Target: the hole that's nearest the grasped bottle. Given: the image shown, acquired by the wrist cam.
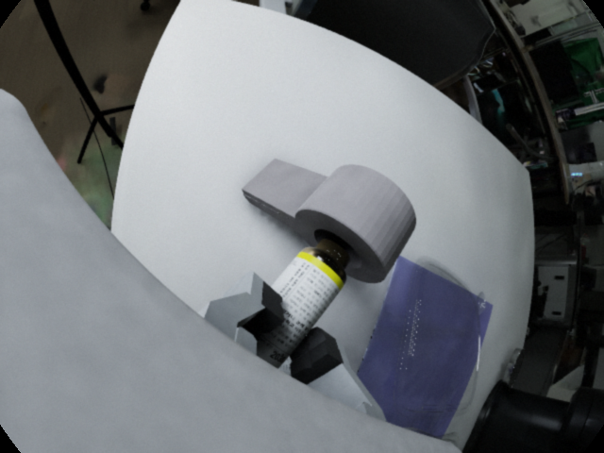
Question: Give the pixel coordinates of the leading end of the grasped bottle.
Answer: [335, 251]

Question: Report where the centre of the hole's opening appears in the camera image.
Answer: [337, 249]

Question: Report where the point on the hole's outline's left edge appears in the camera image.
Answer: [314, 231]

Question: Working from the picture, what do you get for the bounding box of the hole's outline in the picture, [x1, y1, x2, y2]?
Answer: [314, 229, 361, 268]

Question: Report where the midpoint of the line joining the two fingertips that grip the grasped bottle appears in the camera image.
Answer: [285, 318]

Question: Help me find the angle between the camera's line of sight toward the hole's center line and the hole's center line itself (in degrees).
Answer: 69°

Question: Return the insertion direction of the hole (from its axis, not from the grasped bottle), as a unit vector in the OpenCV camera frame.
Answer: [0.62, -0.71, 0.34]

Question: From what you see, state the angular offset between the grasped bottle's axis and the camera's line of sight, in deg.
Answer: 70°

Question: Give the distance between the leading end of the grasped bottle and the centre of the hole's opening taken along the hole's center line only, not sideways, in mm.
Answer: 3 mm

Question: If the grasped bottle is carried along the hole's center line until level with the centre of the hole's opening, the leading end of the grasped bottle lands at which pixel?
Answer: [339, 246]

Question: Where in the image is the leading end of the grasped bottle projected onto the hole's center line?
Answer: [333, 254]

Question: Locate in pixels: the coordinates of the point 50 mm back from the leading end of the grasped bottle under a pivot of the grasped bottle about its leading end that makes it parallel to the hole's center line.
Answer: [261, 342]

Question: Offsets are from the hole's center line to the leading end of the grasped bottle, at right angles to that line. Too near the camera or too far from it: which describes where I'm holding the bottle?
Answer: Too near the camera.

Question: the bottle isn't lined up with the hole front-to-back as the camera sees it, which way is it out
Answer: forward, toward the camera

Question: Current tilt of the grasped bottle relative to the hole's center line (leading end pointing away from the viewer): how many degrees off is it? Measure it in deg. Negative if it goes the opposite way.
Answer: -1

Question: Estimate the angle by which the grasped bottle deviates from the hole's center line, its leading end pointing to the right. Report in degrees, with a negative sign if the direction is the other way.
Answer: 0

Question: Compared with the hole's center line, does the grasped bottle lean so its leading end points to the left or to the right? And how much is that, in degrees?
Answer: 0°
